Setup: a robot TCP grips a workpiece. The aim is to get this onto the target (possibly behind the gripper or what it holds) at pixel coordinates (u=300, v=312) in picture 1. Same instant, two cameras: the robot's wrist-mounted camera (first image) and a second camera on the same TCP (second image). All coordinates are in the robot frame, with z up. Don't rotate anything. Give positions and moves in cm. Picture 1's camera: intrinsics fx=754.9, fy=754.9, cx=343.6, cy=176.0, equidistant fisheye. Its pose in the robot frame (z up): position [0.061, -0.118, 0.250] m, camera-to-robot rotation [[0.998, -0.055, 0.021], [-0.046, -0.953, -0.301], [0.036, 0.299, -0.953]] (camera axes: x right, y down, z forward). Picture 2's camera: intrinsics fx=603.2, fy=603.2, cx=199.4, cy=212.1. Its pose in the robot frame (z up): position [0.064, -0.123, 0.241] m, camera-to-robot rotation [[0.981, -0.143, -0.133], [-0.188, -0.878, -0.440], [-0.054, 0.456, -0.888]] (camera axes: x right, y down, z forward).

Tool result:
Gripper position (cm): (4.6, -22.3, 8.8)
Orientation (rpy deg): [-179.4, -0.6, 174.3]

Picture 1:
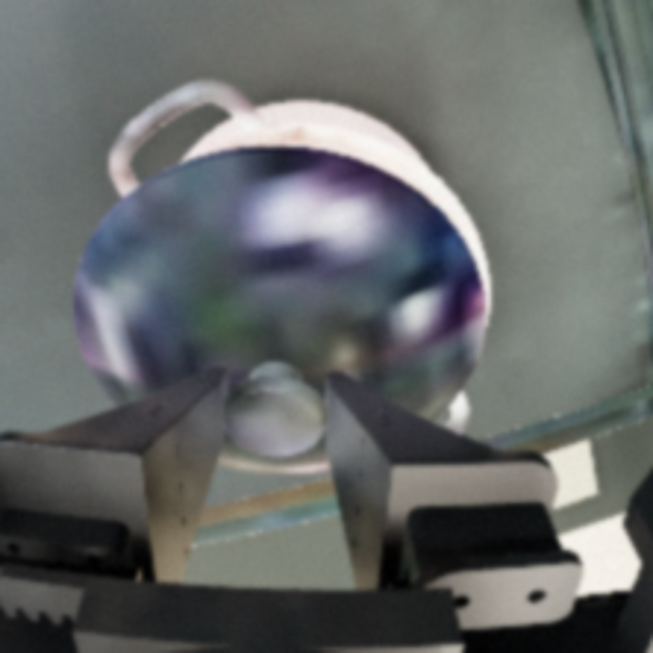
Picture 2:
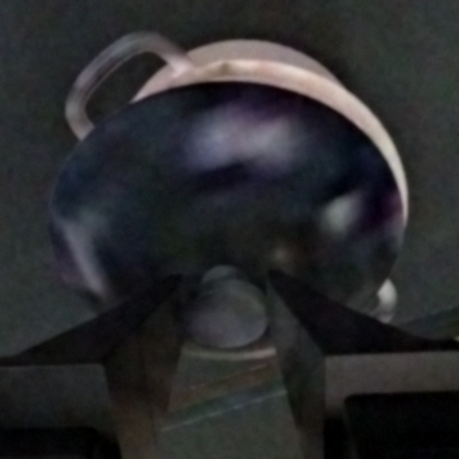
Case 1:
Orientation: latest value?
[-179.4, -0.6, 174.3]

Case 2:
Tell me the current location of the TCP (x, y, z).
(4.6, -22.3, 8.8)

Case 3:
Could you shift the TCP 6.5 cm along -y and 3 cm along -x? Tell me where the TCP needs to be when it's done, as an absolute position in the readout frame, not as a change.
(1.6, -28.8, 8.8)

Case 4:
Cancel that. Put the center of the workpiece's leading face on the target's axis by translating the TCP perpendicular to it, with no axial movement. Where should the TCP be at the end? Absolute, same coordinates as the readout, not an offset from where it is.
(5.2, -22.3, 8.8)
